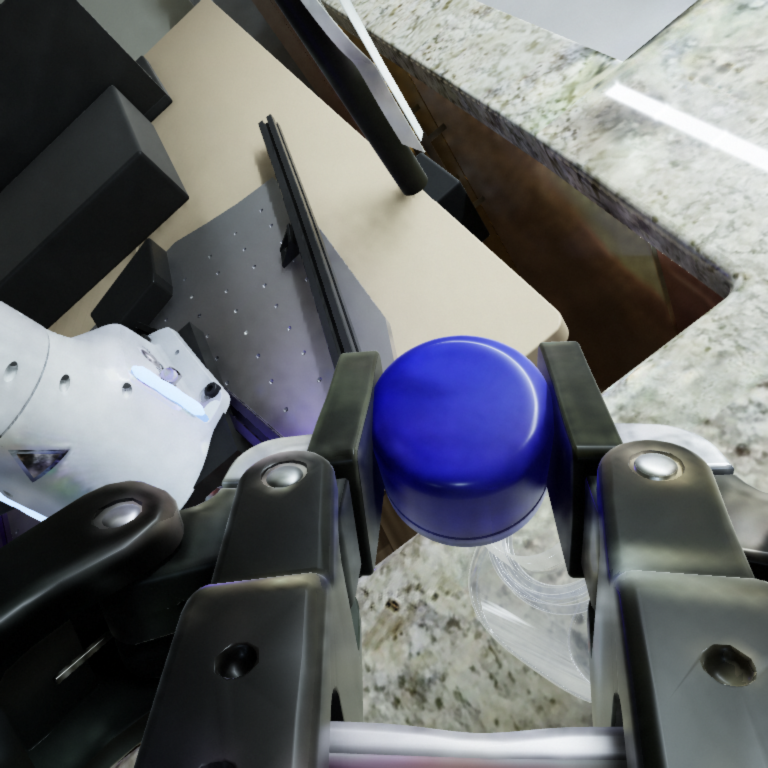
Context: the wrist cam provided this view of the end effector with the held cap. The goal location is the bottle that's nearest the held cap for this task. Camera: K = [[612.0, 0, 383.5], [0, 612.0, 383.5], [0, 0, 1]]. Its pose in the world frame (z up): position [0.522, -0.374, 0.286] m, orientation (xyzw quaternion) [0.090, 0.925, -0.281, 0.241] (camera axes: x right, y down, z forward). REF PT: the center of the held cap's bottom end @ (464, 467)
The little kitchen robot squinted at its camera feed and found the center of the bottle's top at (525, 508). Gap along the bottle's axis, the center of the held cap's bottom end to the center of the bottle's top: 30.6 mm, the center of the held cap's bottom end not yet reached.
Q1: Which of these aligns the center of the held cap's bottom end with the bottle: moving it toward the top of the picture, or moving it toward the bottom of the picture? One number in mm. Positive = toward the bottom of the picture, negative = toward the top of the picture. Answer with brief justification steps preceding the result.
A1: Leading end at (464, 467), bottle at (525, 508)
Gap along the axis ≈ 30.6 mm
Pushed straight on, it lands at (519, 519)
Its miss has a component of 9.9 px toward the bottom of the picture
Scale that way ≈ 4.28 px/mm
Offset = 9.9 / 4.28 = 2.3 mm
Answer: -2.3
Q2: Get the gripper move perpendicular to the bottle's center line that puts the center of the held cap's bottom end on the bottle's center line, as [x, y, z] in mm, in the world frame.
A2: [-1.8, -2.3, 0.0]
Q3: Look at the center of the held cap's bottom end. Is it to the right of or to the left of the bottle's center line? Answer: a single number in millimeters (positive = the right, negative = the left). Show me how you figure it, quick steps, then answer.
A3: Leading end at (464, 467), bottle at (525, 508)
Gap along the axis ≈ 30.6 mm
Pushed straight on, it lands at (519, 519)
Its miss has a component of 7.6 px to the left
Scale that way ≈ 4.36 px/mm
Offset = 7.6 / 4.36 = 1.7 mm
Answer: -1.7
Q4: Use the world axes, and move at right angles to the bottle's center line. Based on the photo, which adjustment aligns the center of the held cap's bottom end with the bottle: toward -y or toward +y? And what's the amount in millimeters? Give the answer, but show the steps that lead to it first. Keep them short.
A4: Move to the right ≈ 1.7 mm, along [-1.00, 0.03, 0.00]
Move toward the bottom of the picture ≈ -2.3 mm, along [0.03, 1.00, 0.00]
y: 1.7 × 0.03 + -2.3 × 1.0 = -2.2 mm
Answer: -y, 2.2 mm
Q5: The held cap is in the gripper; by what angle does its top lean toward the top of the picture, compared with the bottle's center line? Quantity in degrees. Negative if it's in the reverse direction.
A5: 1
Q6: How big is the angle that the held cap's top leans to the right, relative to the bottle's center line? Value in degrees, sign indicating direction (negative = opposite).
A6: 21
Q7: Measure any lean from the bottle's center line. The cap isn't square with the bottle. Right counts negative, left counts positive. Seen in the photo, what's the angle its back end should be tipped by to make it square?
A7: 21°
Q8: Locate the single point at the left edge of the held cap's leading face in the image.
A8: (383, 472)
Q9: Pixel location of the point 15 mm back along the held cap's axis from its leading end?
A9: (460, 428)
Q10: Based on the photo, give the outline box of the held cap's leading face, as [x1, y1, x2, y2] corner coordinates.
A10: [383, 398, 549, 547]
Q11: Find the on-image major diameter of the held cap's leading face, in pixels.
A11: 165 px
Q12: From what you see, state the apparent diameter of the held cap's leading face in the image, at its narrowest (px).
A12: 149 px
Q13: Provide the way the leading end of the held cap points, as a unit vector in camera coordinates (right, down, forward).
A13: [0.15, 0.56, 0.82]
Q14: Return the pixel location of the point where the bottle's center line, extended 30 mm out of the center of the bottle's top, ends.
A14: (473, 455)
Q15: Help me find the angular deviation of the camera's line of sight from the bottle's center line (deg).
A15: 26°
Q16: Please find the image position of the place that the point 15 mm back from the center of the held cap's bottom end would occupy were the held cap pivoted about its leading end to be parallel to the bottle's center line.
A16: (429, 434)
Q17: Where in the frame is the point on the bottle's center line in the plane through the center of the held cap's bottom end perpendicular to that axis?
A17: (472, 454)
